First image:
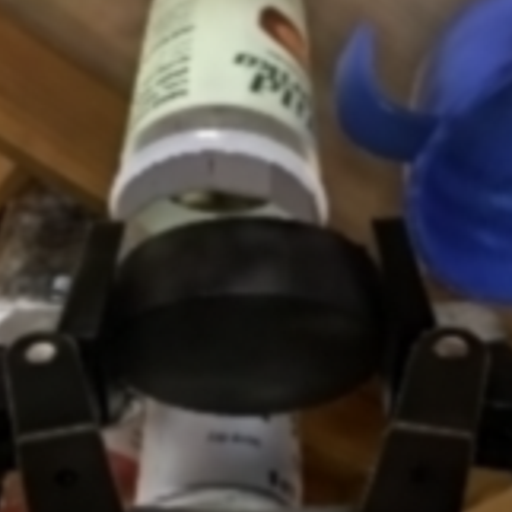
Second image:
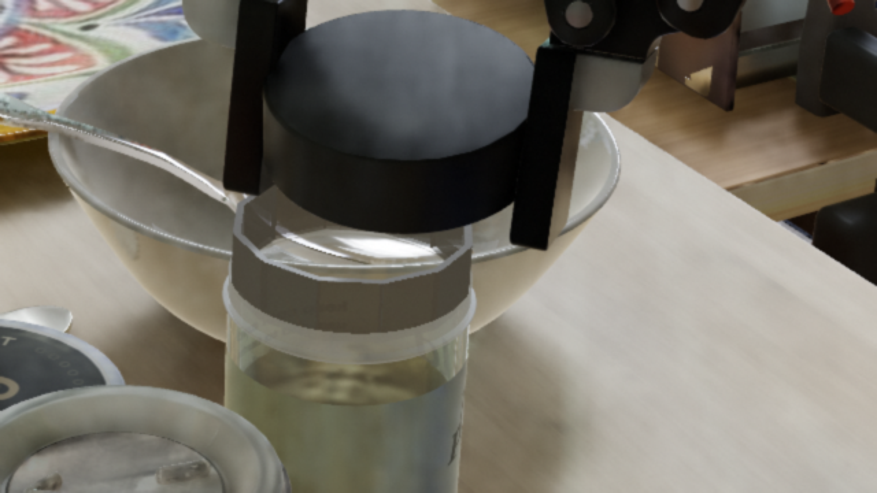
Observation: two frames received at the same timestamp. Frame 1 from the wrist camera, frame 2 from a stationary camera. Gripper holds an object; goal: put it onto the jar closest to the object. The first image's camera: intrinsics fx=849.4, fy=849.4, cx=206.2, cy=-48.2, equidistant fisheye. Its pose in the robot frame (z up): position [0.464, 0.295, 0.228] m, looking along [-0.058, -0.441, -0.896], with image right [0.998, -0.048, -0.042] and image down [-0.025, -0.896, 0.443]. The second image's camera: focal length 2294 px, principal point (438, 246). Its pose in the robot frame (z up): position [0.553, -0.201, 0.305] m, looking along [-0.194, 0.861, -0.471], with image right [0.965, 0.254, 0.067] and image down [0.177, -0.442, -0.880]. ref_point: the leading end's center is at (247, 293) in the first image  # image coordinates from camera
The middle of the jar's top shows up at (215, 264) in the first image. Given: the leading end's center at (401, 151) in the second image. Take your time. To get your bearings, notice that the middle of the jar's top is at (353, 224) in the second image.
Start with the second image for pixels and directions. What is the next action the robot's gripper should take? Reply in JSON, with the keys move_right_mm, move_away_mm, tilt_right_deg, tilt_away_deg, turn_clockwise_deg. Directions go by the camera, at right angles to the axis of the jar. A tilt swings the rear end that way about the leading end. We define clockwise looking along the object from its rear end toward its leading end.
{"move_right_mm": -8.1, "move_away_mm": -4.4, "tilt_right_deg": 2, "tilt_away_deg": 9, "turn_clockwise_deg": 0}
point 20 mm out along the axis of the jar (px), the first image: (212, 340)
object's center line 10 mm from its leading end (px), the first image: (247, 338)
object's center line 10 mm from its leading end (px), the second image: (402, 106)
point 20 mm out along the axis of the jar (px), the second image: (359, 127)
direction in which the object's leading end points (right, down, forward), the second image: [-0.03, 0.80, 0.60]
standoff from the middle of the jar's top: 13.5 mm
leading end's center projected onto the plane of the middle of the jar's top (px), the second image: (397, 216)
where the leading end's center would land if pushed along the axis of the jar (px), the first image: (247, 243)

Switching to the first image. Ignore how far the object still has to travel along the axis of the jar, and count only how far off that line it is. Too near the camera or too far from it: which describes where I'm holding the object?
Too near the camera.

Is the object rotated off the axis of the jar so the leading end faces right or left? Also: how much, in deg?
left, 0.8°

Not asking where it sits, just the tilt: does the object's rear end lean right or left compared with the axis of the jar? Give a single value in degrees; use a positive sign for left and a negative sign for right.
-0.8

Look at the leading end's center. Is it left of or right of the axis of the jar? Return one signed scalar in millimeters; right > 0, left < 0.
6.4
